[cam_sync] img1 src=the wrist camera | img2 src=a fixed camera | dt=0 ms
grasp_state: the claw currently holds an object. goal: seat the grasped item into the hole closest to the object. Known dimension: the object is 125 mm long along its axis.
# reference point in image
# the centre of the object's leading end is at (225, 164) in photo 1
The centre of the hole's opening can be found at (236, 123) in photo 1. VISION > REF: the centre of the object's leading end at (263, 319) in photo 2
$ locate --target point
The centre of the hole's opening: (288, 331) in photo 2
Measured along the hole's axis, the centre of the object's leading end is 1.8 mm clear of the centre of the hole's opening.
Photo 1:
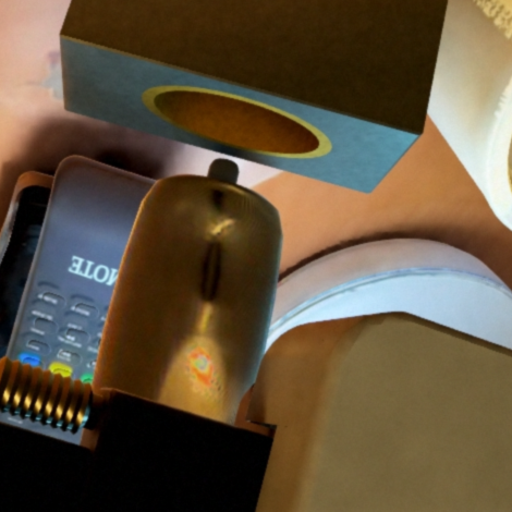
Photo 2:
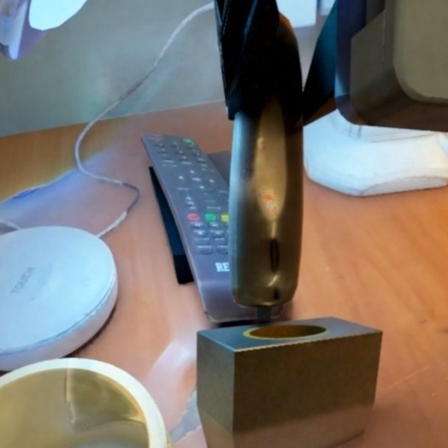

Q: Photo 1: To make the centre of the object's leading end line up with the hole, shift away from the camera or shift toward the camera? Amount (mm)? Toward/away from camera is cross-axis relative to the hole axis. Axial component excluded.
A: toward, 18.9 mm

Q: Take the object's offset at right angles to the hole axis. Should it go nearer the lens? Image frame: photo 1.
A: Yes

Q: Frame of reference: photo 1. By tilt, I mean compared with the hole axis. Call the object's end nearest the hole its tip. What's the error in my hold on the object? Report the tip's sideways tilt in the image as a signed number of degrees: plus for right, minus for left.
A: -2°
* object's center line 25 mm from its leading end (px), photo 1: (203, 257)
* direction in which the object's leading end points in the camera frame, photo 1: [0.24, -0.92, 0.31]
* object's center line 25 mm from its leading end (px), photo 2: (265, 266)
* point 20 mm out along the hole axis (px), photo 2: (291, 286)
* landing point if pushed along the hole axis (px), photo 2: (263, 322)
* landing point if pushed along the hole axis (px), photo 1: (227, 158)

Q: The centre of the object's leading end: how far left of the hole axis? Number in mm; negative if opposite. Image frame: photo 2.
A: 11.6

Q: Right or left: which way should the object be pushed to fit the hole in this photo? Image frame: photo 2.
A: It should be pushed to the right.
